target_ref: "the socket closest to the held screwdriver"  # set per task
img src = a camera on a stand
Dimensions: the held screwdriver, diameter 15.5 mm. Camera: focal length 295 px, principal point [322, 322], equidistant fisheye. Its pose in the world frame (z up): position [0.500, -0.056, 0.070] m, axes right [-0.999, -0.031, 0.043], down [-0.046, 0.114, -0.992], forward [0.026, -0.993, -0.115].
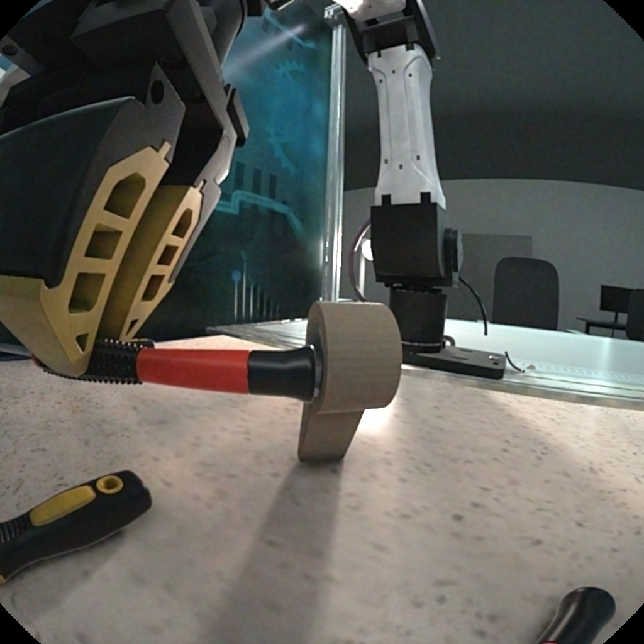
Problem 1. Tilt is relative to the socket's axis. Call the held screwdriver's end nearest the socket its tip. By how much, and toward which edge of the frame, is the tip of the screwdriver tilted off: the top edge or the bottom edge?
2° toward the bottom edge
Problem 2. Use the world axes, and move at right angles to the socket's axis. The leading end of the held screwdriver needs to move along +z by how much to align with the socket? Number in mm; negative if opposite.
3.3
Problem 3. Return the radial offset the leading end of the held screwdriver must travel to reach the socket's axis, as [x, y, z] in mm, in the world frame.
[1.4, -5.3, 3.3]
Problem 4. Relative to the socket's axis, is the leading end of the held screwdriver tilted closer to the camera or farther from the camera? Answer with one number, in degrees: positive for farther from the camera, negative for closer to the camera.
-7
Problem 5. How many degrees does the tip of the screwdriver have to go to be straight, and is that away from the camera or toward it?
7°, away from the camera
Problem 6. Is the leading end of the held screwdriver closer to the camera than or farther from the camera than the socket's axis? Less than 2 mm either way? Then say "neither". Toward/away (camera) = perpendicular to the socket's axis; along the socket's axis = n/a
Closer
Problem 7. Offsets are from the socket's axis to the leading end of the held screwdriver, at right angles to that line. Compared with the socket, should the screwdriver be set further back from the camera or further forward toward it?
Further back
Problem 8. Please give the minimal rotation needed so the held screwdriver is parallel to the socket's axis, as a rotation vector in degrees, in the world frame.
[0, 0, 7]
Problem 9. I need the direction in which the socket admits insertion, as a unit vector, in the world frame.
[-0.97, -0.25, 0.00]
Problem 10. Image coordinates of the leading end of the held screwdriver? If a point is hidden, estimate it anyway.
[314, 374]
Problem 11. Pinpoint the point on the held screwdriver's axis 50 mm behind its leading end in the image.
[140, 364]
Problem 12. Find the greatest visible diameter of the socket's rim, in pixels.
69 px
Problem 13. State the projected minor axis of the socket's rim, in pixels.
14 px
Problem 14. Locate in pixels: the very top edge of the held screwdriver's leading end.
[315, 345]
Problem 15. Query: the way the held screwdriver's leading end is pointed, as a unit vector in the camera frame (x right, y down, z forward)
[0.99, 0.04, 0.11]
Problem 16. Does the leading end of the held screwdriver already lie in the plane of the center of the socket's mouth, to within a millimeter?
Yes
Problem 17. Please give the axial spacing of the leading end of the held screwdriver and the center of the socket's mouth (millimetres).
0.8 mm
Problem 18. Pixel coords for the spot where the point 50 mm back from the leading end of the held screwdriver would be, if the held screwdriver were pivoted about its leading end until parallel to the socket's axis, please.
[131, 371]
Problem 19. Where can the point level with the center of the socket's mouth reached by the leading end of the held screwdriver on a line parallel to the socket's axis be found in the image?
[317, 374]
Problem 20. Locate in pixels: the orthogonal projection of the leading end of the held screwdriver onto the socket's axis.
[311, 357]
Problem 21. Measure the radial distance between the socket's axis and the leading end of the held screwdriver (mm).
6.4 mm
